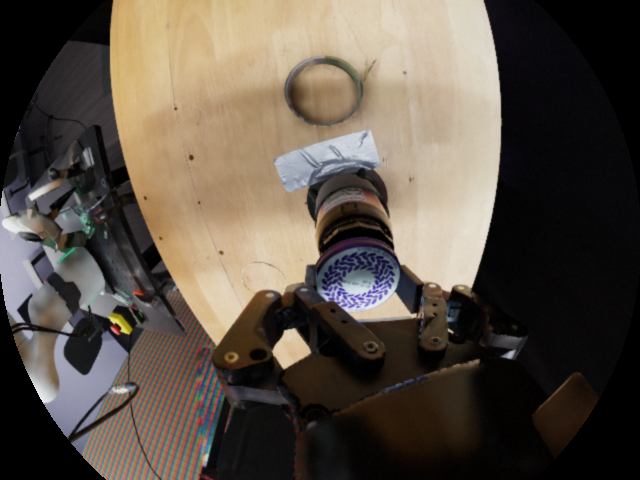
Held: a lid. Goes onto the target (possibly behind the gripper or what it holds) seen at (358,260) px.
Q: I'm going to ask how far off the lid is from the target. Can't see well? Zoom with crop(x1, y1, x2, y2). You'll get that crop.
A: crop(270, 190, 430, 350)
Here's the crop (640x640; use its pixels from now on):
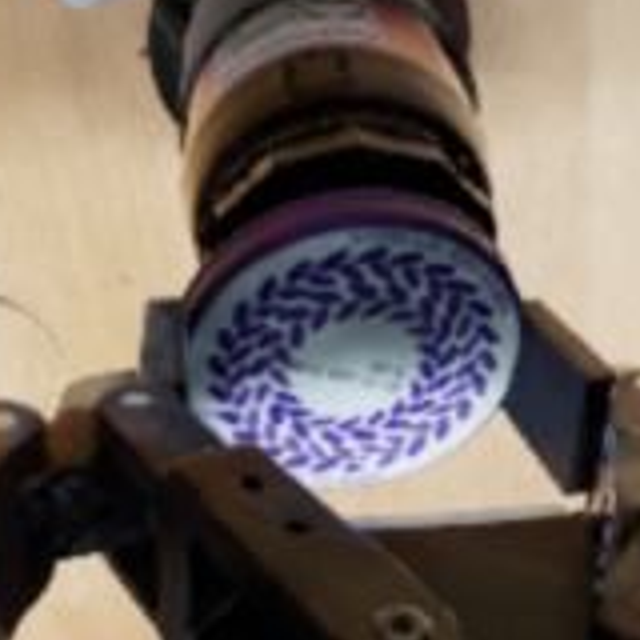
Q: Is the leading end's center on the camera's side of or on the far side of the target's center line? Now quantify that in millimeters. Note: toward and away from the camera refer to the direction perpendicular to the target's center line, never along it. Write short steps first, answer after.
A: Leading end at (348, 341), target at (353, 281)
Gap along the axis ≈ 10.8 mm
Pushed straight on, it lands at (343, 307)
Its miss has a component of 23.9 px away from the camera
Scale that way ≈ 4.07 px/mm
Offset = 23.9 / 4.07 = 5.9 mm
Answer: 5.9 mm to the far side
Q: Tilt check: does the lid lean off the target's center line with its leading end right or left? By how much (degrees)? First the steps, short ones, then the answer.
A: Leading end at (348, 341)
10 mm back along its center line: (356, 375)
If it were straight, that would be at (352, 376)
The difference has a component of 4.1 px right
At about 5.55 px/mm, that's 4.1 / 5.55 = 0.7 mm
Its back end leans asin(0.7 / 10) = 4° that way, so its leading end points left
Answer: 4° left
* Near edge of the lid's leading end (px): (325, 191)
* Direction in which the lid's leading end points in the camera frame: [-0.02, -0.49, 0.87]
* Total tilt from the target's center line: 4°
